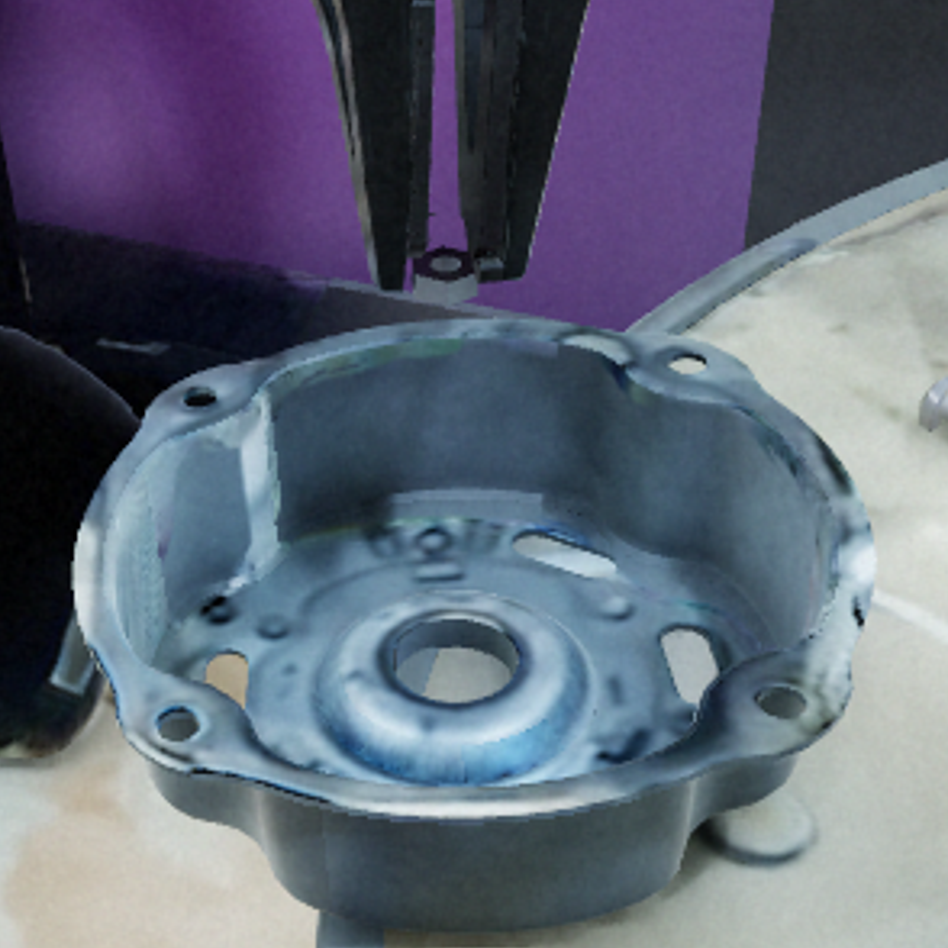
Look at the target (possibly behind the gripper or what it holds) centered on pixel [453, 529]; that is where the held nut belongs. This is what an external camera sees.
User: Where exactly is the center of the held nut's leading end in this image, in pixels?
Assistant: [443, 287]
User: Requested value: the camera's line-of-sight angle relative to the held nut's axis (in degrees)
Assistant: 59°
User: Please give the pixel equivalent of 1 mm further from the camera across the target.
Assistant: 5.4
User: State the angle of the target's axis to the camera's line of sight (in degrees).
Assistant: 51°
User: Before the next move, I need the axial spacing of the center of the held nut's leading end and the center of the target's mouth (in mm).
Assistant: 16.2 mm
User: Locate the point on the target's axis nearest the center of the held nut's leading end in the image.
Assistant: [453, 415]
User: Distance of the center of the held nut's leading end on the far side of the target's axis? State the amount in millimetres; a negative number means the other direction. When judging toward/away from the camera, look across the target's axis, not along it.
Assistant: 26.5
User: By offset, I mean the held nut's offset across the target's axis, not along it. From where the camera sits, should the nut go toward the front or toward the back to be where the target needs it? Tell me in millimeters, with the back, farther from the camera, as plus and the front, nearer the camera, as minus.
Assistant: -26.5 mm
